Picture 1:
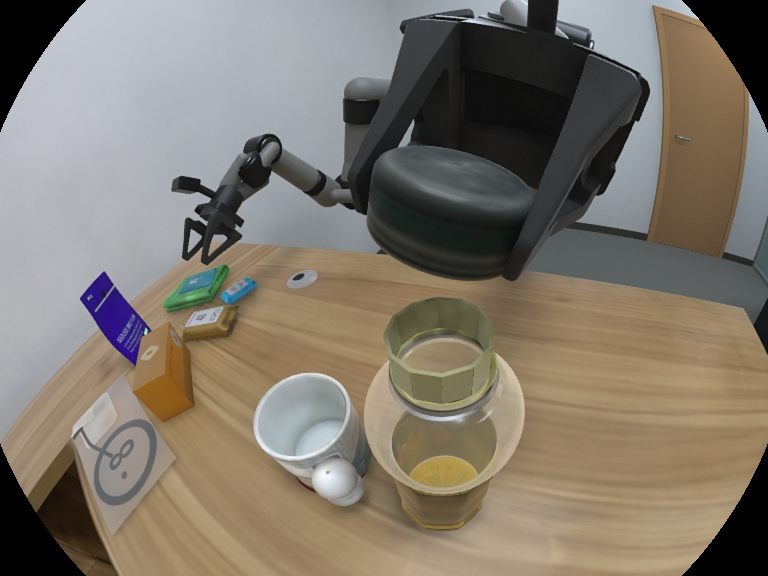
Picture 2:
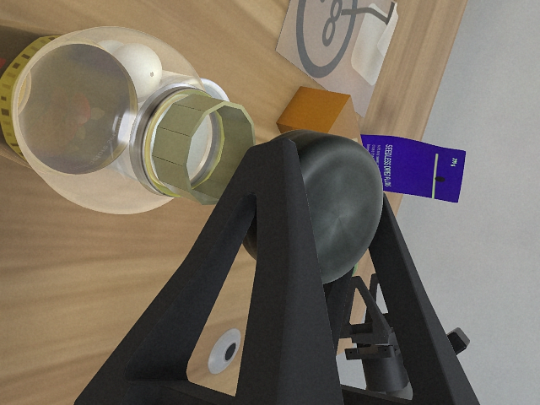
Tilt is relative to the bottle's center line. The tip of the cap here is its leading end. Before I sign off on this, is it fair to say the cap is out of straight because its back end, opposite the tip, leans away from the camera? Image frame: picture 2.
No
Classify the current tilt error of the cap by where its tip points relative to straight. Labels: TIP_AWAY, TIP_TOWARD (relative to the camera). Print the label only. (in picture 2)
TIP_AWAY
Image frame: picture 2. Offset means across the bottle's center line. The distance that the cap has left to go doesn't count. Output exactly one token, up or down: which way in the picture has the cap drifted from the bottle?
down
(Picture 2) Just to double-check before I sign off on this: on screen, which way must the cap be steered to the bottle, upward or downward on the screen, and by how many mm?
Upward, 6.6 mm
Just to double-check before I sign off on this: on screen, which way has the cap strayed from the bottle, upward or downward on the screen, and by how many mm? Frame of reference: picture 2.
Downward, 6.6 mm
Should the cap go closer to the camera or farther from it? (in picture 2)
Farther
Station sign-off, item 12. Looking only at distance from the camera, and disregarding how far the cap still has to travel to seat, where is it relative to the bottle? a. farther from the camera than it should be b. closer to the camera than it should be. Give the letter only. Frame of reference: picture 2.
b
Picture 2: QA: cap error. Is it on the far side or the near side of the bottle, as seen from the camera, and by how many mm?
Near side, 1.0 mm
